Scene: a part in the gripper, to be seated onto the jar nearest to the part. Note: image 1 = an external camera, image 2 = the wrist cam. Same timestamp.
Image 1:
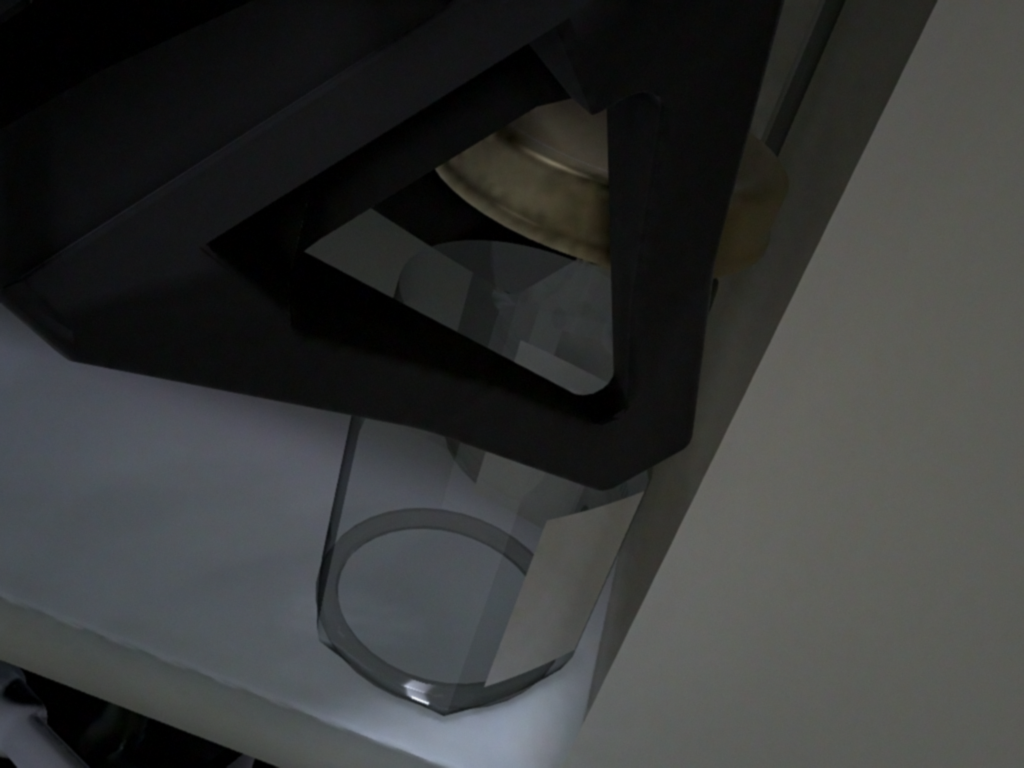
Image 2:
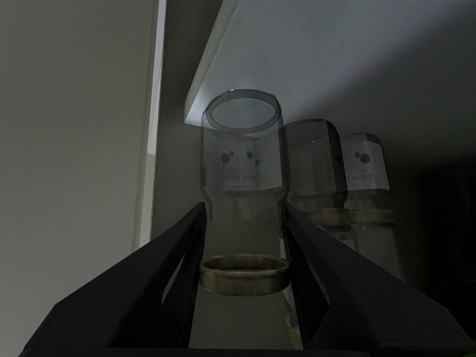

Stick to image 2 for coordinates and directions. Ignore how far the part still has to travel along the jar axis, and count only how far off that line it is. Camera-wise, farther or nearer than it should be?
Farther
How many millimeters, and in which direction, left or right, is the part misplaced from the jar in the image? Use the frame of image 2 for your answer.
2 mm, left
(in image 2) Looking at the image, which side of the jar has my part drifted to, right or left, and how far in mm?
Left, 2 mm
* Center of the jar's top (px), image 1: [535, 307]
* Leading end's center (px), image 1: [598, 185]
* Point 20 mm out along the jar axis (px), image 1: [574, 184]
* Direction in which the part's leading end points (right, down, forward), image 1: [-0.26, 0.79, 0.55]
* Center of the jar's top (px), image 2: [247, 220]
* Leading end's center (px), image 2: [244, 260]
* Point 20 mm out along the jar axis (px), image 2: [248, 259]
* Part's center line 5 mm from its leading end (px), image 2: [244, 270]
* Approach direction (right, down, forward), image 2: [-0.03, -0.98, 0.22]
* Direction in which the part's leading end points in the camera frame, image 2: [0.00, -0.98, 0.21]
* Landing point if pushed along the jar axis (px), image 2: [242, 220]
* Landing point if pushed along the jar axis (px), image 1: [554, 317]
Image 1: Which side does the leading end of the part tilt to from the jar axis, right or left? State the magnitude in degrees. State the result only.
Left, 1°
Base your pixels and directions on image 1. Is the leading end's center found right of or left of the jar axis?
Right
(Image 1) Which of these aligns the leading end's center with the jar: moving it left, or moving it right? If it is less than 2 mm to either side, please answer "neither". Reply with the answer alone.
Left
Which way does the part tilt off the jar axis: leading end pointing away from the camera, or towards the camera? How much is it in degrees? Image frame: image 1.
Away, 1°
